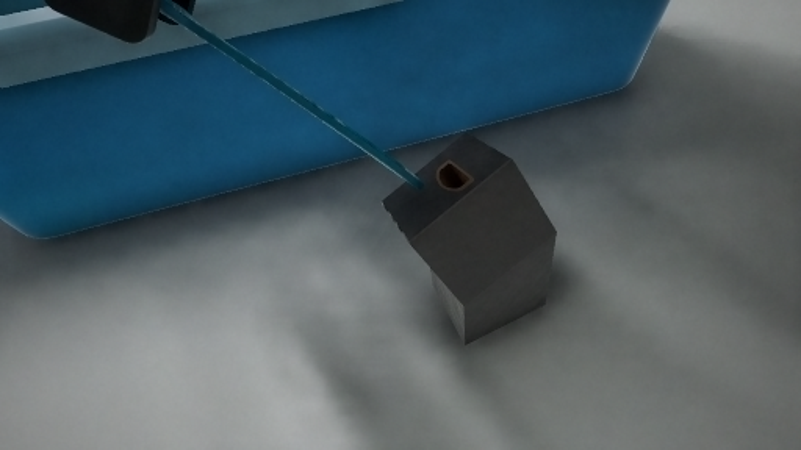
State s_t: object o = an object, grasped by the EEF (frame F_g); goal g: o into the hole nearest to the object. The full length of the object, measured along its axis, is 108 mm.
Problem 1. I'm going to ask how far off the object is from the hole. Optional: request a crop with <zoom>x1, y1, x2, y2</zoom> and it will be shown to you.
<zoom>250, 30, 470, 250</zoom>
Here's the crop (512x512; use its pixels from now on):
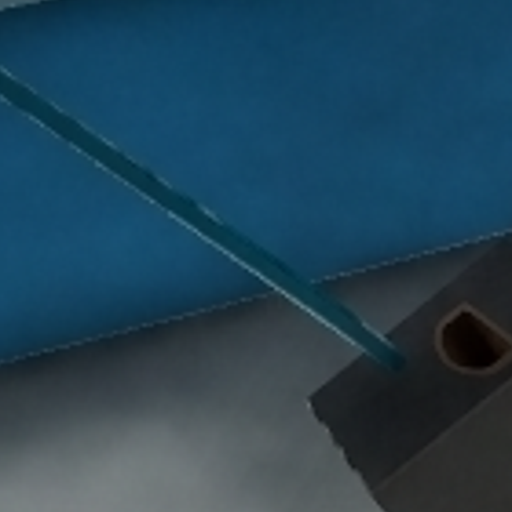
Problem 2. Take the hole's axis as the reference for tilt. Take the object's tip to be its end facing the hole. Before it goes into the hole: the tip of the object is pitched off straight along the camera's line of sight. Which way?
Toward the lens
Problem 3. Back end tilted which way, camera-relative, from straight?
Away from the camera.
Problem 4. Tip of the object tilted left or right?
Right
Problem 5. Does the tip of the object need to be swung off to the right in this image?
No.
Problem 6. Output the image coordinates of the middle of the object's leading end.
(401, 363)
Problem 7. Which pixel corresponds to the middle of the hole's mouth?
(469, 343)
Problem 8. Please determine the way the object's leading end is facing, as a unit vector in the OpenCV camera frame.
[0.81, 0.49, 0.33]
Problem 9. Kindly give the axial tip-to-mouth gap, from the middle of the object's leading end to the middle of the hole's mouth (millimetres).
2.6 mm
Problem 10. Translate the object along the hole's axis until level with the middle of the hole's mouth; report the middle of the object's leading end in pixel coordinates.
(412, 377)
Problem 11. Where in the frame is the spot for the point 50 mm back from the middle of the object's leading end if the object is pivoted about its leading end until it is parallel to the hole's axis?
(146, 35)
